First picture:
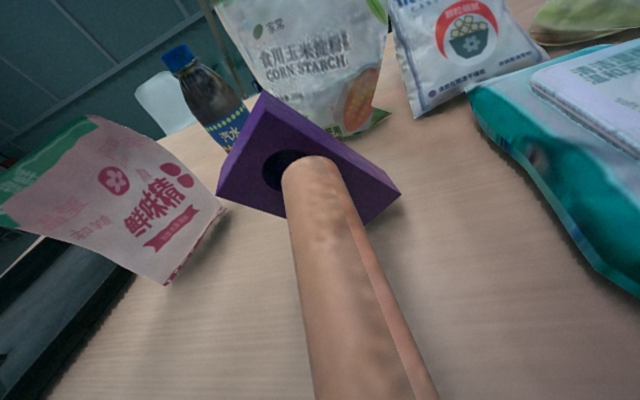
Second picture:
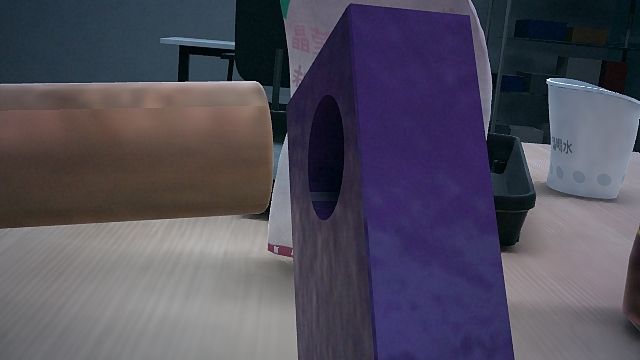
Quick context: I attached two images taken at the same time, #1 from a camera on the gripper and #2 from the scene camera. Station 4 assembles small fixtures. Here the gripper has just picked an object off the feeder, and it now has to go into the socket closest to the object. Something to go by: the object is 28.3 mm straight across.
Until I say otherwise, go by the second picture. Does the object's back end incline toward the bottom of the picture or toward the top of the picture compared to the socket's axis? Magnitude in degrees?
4 degrees down
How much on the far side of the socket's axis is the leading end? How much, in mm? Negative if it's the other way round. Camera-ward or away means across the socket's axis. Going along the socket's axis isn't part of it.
-12
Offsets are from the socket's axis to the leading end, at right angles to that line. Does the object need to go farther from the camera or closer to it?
Farther from the camera, by 12 mm.
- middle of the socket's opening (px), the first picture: [289, 172]
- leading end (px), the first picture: [310, 178]
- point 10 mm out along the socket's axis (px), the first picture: [291, 183]
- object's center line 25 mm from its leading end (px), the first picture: [322, 219]
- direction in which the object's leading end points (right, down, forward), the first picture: [-0.23, -0.73, 0.64]
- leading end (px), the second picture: [261, 147]
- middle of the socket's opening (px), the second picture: [324, 157]
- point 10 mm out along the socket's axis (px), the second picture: [283, 156]
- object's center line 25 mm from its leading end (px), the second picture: [142, 151]
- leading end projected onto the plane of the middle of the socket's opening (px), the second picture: [340, 150]
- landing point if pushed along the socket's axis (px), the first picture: [304, 158]
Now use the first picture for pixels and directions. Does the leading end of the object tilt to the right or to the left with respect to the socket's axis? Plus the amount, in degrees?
0 degrees
